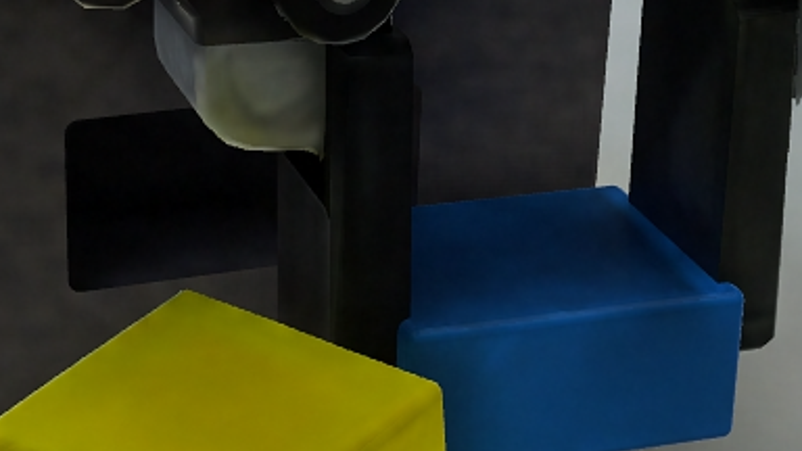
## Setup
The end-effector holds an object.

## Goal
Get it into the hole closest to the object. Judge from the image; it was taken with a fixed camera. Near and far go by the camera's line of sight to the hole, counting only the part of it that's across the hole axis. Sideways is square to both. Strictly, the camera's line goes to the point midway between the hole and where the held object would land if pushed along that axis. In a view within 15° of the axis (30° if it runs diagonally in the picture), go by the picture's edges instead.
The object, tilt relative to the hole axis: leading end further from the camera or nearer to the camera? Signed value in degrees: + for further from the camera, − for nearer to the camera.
3
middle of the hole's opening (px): (246, 186)
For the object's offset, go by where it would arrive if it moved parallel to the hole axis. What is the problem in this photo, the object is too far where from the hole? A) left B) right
B
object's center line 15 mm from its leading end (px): (519, 327)
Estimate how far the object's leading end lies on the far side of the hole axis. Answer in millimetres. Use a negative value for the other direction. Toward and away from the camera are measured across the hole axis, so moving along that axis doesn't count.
17
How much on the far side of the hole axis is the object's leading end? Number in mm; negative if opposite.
17
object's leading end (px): (462, 268)
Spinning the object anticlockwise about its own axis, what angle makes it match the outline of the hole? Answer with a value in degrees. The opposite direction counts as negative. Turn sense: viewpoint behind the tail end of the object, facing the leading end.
1
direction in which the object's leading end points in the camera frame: [-0.37, -0.40, 0.84]
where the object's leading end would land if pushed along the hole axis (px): (422, 220)
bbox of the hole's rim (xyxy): [64, 80, 423, 293]
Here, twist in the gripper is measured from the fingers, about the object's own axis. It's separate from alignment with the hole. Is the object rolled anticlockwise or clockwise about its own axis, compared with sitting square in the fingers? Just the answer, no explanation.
clockwise
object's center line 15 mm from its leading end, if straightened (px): (518, 336)
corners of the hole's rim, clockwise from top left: (64, 121), (423, 80), (414, 247), (67, 293)
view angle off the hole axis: 32°
